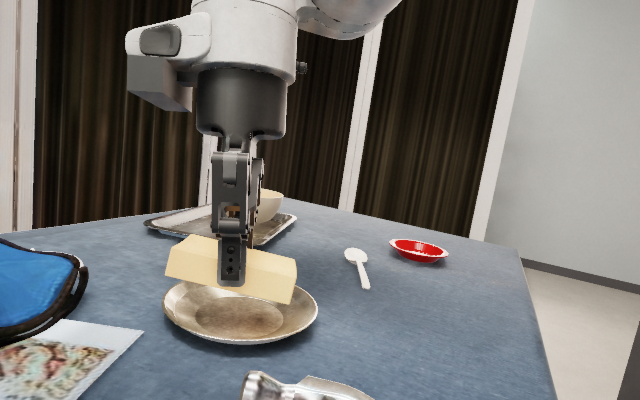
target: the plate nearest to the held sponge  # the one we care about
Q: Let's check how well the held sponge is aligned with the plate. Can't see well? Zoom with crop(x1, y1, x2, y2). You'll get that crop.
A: crop(20, 80, 340, 400)
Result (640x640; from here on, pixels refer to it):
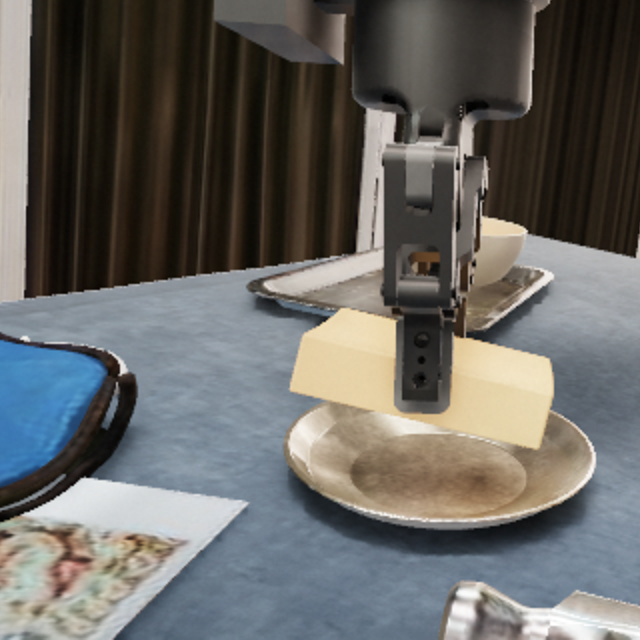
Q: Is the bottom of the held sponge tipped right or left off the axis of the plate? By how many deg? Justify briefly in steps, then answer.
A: Bottom at (427, 398)
10 mm back along its center line: (433, 376)
If it were straight, that would be at (429, 376)
The difference has a component of 3.3 px right
At about 2.32 px/mm, that's 3.3 / 2.32 = 1.4 mm
Its rear end leans asin(1.4 / 10) = 8° that way, so its bottom points left
Answer: left, 8 deg
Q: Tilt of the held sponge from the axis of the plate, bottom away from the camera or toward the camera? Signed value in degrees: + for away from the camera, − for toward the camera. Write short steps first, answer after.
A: If it were straight, the held sponge would be seen about 68° from end-on
It's seen about 73° from end-on
Its rear end leans 73 - 68 = 5° away from the camera, so its bottom points toward the camera
Answer: -5
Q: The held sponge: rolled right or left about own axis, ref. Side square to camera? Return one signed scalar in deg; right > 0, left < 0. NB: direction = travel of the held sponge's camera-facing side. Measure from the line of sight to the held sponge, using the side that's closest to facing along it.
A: -2
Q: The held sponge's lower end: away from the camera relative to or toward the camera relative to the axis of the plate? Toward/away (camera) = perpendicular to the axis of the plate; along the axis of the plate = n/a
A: toward
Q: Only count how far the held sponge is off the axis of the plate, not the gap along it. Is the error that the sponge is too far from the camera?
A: No
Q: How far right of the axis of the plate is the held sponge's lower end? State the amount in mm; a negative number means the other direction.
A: -10.4
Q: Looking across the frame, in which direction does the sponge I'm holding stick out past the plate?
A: To the left.
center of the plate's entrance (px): (446, 440)
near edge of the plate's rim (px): (440, 517)
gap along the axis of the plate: 21.9 mm
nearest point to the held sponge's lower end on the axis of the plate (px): (451, 394)
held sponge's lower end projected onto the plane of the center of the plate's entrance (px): (422, 444)
